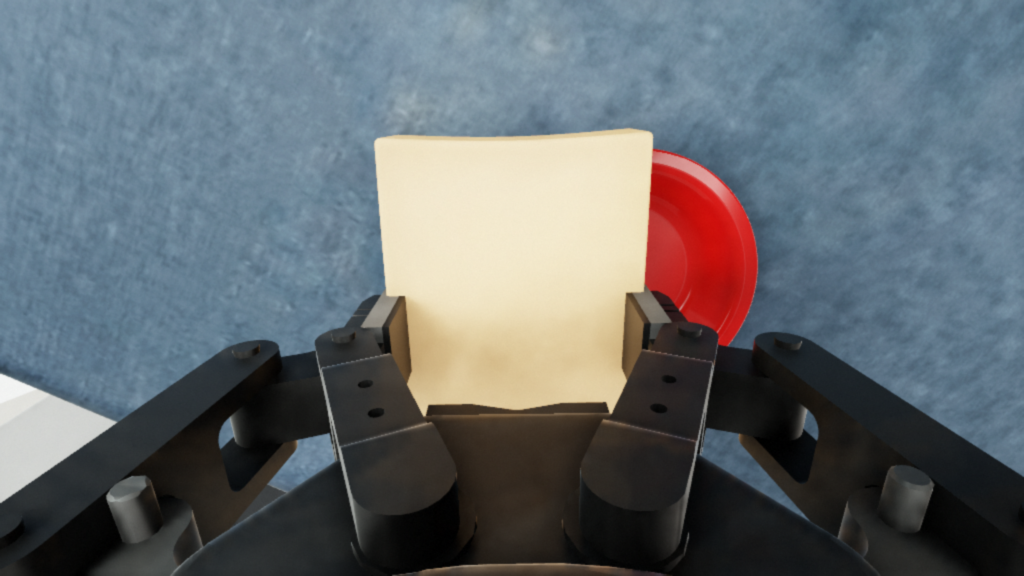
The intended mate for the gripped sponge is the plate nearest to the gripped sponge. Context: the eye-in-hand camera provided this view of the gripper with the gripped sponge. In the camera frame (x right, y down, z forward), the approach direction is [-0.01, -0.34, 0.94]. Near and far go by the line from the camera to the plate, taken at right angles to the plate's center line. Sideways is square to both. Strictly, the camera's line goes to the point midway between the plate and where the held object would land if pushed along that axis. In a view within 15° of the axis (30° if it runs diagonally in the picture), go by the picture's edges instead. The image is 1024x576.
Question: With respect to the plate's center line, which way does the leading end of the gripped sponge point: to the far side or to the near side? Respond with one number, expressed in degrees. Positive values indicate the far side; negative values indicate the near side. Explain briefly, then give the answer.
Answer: Leading end at [515, 302]
20 mm back along its center line: [515, 327]
If it were straight, that would be at [516, 328]
The difference has a component of 1.2 px to the near side
At about 3.34 px/mm, that's 1.2 / 3.34 = 0.4 mm
Its tail end leans asin(0.4 / 20) = 1° that way, so its leading end points to the far side
So: 1
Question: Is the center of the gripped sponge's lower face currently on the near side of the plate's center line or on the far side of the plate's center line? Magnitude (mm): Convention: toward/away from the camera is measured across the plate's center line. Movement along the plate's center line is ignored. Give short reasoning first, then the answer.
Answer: Leading end at [515, 302], plate at [625, 284]
Gap along the axis ≈ 29.0 mm
Pushed straight on, it lands at [513, 273]
Its miss has a component of 47.2 px to the near side
Scale that way ≈ 2.56 px/mm
Offset = 47.2 / 2.56 = 18.4 mm
So: 18.4 mm to the near side
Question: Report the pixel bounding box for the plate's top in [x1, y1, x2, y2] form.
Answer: [494, 147, 757, 398]
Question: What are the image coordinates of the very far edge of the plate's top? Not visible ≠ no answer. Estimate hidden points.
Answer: [660, 392]
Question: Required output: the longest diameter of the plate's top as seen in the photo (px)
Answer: 269
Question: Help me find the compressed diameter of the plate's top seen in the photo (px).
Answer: 244
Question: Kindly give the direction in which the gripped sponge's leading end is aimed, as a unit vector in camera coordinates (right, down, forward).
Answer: [0.00, -0.32, 0.95]
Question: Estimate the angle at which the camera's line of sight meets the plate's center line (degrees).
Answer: 23
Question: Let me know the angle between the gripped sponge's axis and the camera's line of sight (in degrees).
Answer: 20
